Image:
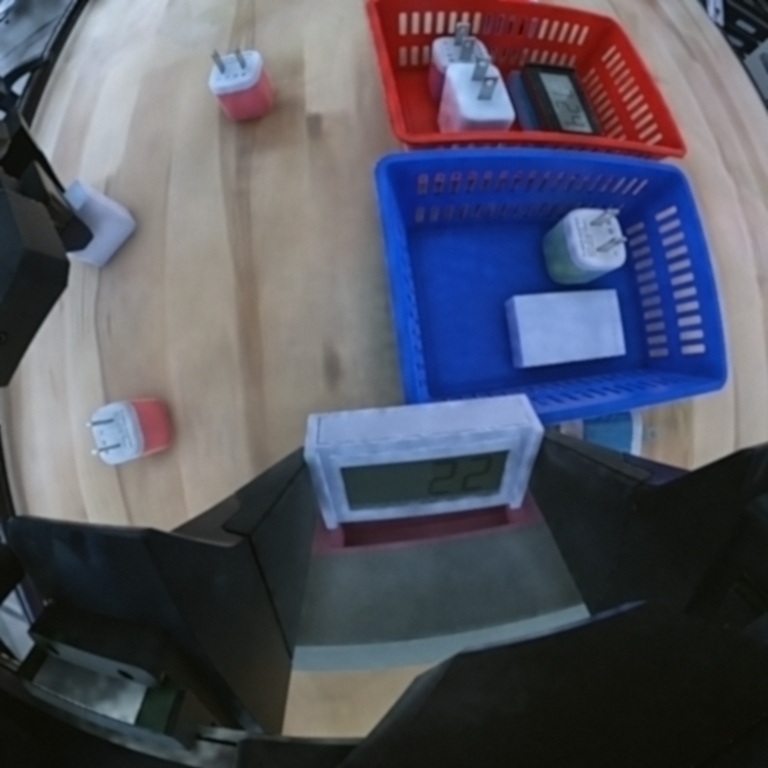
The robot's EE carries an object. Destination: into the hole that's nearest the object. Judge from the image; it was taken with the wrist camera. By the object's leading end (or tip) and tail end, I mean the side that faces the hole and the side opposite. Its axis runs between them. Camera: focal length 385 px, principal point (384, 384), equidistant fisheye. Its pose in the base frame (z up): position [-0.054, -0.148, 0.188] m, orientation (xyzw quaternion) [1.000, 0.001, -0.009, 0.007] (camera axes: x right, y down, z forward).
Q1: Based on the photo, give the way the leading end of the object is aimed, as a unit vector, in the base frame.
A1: [0.05, -0.80, -0.59]
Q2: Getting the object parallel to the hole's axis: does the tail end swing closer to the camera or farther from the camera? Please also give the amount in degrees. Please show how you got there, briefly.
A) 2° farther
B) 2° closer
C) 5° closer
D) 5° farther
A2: Leading end at (423, 501)
30 mm back along its center line: (424, 432)
If it were straight, that would be at (415, 425)
The difference has a component of 6.6 px closer to the camera
At about 2.5 px/mm, that's 6.6 / 2.5 = 2.6 mm
Its tail end leans asin(2.6 / 30) = 5° that way, so its leading end points farther from the camera
So: D
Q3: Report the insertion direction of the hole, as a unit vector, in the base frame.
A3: [0.12, -0.85, -0.52]
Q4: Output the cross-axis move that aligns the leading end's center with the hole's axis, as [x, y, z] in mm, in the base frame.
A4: [0.7, 1.6, -2.5]
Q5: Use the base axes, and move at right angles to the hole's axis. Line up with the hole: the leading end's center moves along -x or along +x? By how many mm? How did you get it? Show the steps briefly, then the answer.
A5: Move right ≈ 0.7 mm, along [0.99, 0.10, 0.06]
Move farther from the camera ≈ 2.9 mm, along [-0.01, 0.52, -0.85]
x: 0.7 × 0.99 + 2.9 × -0.01 = 0.7 mm
So: 0.7 mm +x
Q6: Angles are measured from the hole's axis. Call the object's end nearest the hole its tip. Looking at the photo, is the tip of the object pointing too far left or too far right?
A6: It's pointing too far left.
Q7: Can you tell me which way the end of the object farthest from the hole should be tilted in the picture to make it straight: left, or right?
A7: Left
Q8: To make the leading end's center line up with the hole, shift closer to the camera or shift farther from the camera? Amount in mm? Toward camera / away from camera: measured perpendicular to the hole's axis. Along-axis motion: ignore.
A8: 2.9 mm farther
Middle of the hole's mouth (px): (426, 513)
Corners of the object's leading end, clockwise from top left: (328, 490), (507, 471), (520, 508), (327, 529)
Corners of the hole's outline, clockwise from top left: (332, 502), (510, 477), (527, 520), (330, 548)
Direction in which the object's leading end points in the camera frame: [0.06, 0.79, 0.60]
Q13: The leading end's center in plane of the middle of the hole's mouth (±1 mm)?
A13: No
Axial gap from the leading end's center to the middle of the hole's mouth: 9.8 mm
